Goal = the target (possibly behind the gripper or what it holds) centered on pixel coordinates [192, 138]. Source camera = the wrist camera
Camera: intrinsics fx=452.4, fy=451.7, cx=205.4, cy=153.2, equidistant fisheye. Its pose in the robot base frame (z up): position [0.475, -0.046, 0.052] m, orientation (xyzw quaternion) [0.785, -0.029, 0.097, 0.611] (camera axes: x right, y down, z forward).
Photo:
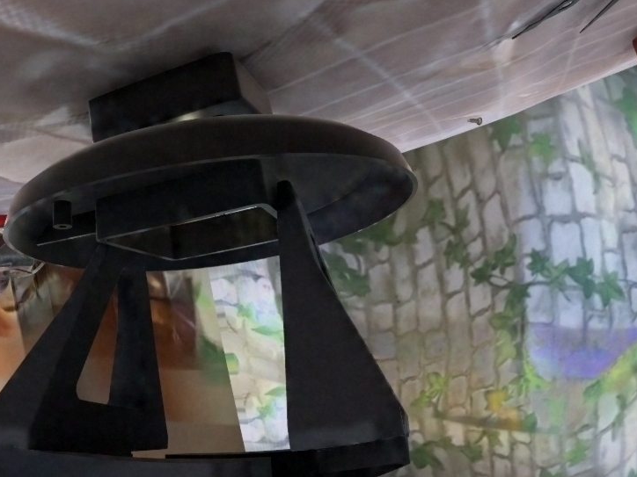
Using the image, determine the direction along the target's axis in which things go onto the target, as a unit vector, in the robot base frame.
[0.00, 0.00, -1.00]
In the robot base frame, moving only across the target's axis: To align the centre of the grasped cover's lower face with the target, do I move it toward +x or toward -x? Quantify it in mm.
1 mm -x
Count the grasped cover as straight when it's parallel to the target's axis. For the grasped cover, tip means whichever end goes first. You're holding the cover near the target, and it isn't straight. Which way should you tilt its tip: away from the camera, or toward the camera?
toward
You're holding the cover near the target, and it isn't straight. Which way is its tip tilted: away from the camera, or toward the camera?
away
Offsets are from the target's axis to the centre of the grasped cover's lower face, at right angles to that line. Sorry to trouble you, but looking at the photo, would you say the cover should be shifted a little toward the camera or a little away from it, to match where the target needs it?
toward
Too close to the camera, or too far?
Too far.
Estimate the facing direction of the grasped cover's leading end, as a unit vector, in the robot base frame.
[0.08, -0.16, -0.98]
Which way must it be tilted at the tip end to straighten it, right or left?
left
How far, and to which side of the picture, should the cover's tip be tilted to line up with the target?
4° to the left
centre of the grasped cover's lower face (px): (202, 198)
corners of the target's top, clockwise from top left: (86, 145), (239, 95), (280, 132), (160, 166)
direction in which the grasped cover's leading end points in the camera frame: [-0.12, -0.91, 0.39]
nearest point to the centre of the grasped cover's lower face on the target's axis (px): (202, 191)
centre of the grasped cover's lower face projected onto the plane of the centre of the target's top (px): (192, 148)
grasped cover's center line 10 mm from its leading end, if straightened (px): (207, 227)
